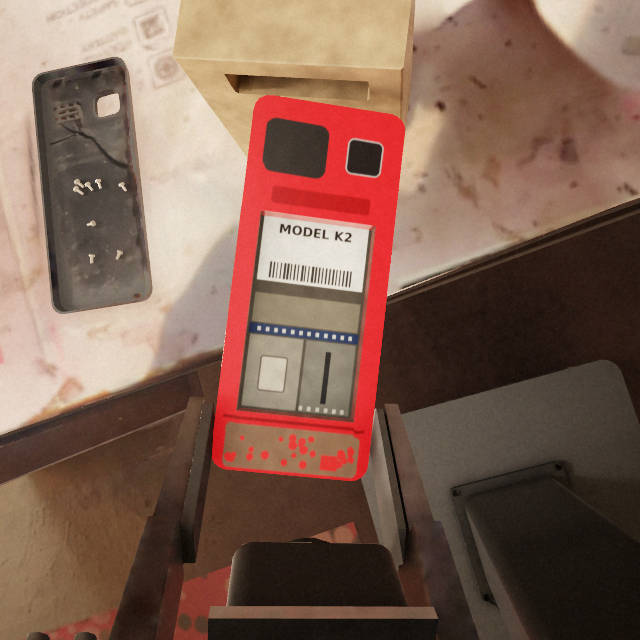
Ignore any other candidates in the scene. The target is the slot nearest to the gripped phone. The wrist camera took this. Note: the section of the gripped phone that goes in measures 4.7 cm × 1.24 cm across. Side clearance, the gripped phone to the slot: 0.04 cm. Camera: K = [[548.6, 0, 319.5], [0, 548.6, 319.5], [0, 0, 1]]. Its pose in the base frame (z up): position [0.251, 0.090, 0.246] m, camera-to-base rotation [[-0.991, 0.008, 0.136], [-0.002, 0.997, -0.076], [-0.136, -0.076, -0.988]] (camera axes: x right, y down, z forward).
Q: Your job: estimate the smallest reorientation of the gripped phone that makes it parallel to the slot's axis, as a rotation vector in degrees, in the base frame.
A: [1, 0, 0]
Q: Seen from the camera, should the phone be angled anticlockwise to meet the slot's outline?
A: Yes
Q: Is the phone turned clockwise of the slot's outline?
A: Yes.
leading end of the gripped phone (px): (329, 112)
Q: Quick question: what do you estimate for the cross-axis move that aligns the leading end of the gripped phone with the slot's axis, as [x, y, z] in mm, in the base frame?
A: [12.7, -1.6, -6.6]
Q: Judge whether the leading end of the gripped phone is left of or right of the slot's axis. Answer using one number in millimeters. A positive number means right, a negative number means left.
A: 11.2
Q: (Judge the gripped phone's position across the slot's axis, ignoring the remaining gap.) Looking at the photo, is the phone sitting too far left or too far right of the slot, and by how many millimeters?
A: Too far right, 11.2 mm
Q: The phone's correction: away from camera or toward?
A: Away from the camera.
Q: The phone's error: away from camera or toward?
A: Toward the camera.
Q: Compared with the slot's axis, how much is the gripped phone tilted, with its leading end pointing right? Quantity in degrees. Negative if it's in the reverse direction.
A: -1
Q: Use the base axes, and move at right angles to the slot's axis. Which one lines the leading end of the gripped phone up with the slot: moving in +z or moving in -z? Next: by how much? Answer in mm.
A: -z, 6.6 mm
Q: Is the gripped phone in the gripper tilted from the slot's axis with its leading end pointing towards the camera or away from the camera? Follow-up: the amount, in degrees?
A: towards, 1 degree
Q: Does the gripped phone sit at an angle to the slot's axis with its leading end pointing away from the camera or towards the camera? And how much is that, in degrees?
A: towards, 1 degree
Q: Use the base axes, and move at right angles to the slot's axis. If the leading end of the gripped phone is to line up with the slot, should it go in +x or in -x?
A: +x
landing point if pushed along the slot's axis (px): (334, 79)
